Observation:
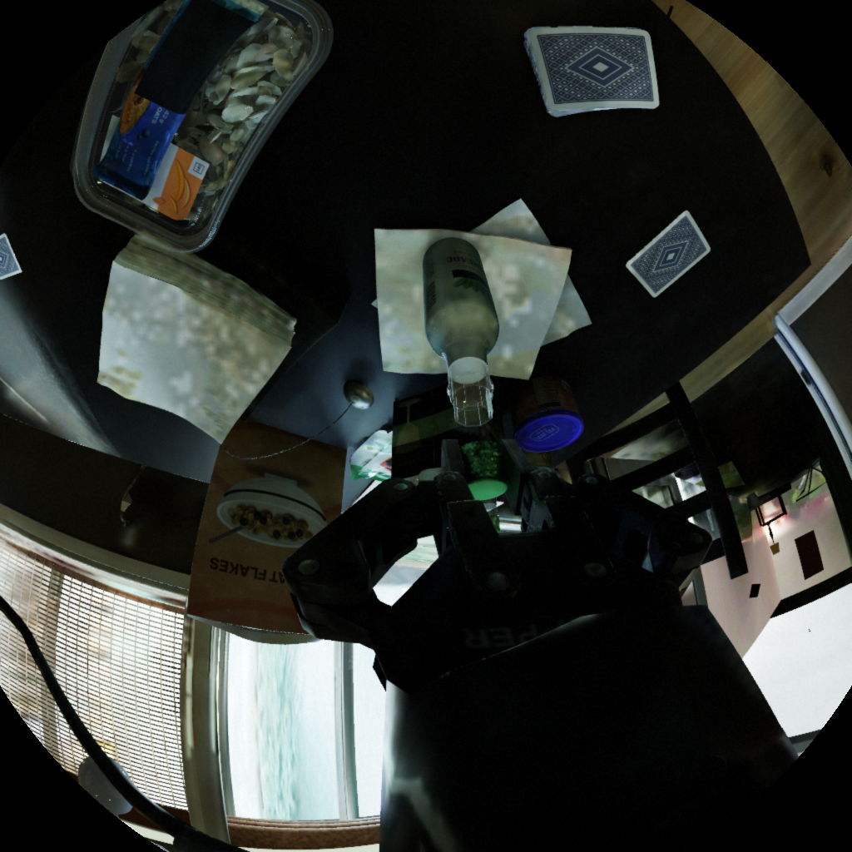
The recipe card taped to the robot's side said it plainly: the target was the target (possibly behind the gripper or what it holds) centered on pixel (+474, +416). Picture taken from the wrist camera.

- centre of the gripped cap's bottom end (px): (478, 454)
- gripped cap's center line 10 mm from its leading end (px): (481, 472)
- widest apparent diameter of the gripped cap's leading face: 51 px
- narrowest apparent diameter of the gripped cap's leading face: 26 px
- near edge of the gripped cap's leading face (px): (477, 440)
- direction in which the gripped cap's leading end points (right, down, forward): [-0.04, -0.81, 0.58]
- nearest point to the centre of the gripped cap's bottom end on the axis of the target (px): (478, 451)
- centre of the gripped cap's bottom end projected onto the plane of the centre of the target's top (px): (474, 419)
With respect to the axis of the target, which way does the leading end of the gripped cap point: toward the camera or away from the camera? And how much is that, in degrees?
away, 1.9°
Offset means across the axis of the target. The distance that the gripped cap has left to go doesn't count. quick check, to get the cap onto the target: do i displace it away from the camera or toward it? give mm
toward the camera, 3.0 mm
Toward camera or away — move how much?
3.0 mm toward the camera.
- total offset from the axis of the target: 3.0 mm
